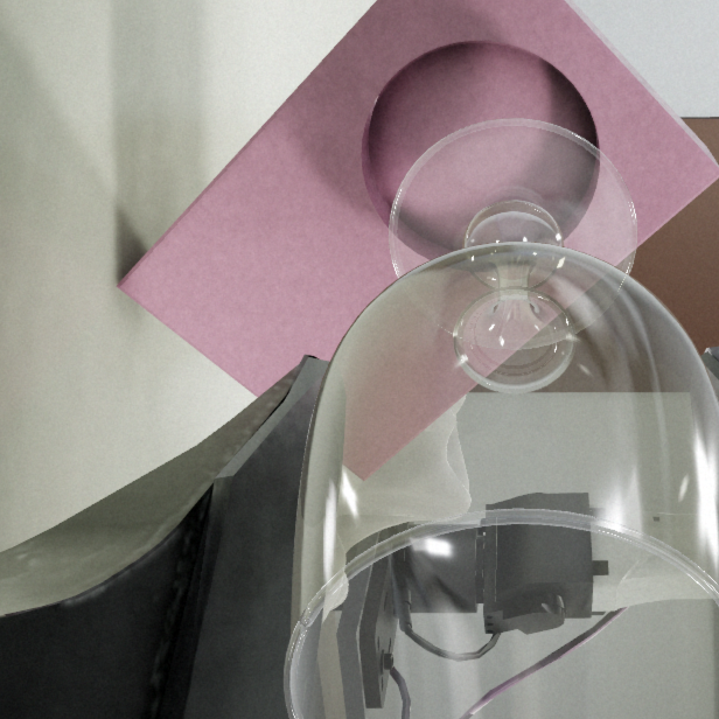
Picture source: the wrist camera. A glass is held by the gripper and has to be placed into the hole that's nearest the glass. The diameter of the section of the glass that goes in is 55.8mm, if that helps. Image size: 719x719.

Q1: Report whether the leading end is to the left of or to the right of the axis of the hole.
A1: Right
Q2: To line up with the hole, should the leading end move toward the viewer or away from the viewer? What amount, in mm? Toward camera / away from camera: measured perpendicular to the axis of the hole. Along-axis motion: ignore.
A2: Toward, 11.1 mm
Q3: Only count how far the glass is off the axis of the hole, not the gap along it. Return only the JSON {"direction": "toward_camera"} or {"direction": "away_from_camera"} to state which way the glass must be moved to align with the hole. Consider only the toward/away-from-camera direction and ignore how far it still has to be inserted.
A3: {"direction": "toward_camera"}
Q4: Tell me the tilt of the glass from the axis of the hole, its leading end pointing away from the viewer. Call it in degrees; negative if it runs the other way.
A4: -1
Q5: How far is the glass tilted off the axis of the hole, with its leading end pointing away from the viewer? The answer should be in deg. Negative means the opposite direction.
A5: -1
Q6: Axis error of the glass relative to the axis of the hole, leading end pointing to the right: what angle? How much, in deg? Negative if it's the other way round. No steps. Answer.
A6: -1
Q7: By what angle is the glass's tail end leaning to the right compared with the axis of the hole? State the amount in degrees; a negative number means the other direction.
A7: 1
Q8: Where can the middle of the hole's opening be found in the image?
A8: (480, 162)
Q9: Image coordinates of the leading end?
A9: (512, 238)
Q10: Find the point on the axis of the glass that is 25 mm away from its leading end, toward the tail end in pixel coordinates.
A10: (513, 286)
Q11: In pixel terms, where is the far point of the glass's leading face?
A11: (503, 346)
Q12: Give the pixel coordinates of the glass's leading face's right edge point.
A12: (635, 247)
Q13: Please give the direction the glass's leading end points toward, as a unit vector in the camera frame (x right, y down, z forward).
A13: [0.00, -0.45, 0.89]
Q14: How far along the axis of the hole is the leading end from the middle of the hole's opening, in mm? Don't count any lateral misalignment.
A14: 19.1 mm
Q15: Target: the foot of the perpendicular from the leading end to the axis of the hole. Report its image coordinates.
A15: (476, 188)
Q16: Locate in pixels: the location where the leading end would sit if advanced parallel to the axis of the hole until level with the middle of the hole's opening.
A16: (513, 209)
